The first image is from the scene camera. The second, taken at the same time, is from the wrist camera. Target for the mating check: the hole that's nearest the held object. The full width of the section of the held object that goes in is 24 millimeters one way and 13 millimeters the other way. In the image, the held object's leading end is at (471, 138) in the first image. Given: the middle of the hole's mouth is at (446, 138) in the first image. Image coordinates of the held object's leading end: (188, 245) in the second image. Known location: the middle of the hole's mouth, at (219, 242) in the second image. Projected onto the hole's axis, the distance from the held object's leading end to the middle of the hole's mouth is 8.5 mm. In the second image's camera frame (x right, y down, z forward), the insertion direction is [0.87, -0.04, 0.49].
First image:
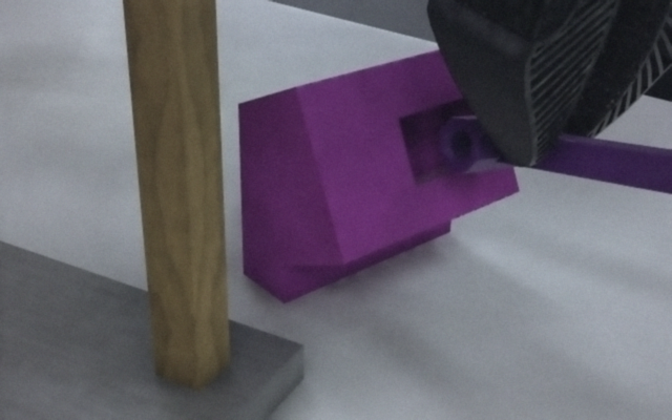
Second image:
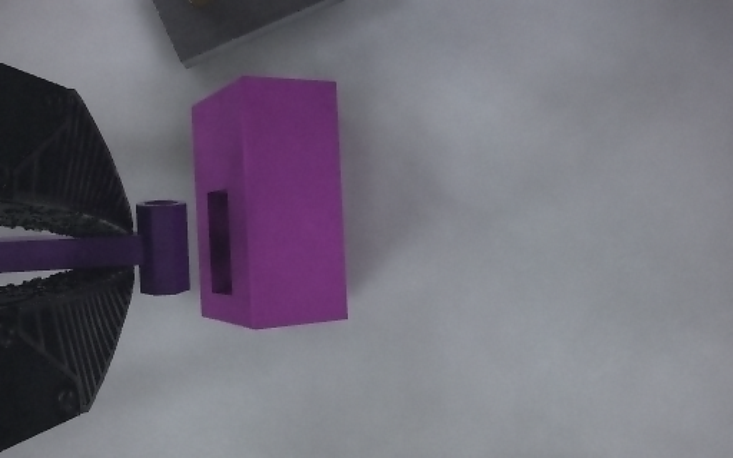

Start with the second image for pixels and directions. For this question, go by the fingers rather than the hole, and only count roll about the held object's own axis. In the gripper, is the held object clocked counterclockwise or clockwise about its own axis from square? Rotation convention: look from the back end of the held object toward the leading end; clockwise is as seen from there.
clockwise
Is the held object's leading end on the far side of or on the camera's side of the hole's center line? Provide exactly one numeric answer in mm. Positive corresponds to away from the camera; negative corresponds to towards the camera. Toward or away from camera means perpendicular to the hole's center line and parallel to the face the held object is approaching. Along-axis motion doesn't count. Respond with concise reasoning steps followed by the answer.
The second image: leading end at (188, 245), hole at (219, 242)
The first image: leading end at (471, 138), hole at (446, 138)
Let g be the gap along the axis, d the offset away from the second image's camera, and s the offset downward in the second image
s ≈ 0.4 mm
In the second image it looks 8.4 mm out along the axis: 0.95 g + 0.31 d = 8.4
In the first image it looks 1.0 mm across the axis (down is positive): 0.99 d - 0.12 s = 1.0
Solving: g = 8.5 mm, d = 1.1 mm
Answer: 1.1
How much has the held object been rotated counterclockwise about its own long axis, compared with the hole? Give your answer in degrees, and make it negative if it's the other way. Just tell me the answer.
-10
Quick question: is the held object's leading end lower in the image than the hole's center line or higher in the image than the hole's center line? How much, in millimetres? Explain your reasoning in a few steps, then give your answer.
Leading end at (188, 245), hole at (219, 242)
Gap along the axis ≈ 8.5 mm
Pushed straight in, it lands at (218, 243)
Its miss has a component of 1.4 px down in the image
Scale that way ≈ 3.59 px/mm
Offset = 1.4 / 3.59 = 0.4 mm
Answer: lower, 0.4 mm
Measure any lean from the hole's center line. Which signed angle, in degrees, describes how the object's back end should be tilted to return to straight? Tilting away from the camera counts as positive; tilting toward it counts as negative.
-14°
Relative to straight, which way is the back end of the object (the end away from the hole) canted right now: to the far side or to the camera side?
Far side
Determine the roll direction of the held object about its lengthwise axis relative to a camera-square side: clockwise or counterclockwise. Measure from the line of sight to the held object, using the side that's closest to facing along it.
clockwise
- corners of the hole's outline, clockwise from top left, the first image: (398, 118), (475, 94), (491, 157), (415, 186)
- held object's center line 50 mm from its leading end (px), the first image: (646, 167)
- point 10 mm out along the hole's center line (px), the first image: (473, 134)
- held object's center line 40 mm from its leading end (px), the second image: (29, 253)
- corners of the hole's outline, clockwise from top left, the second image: (207, 192), (227, 188), (232, 295), (211, 292)
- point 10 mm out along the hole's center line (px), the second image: (183, 244)
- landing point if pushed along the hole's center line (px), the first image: (448, 142)
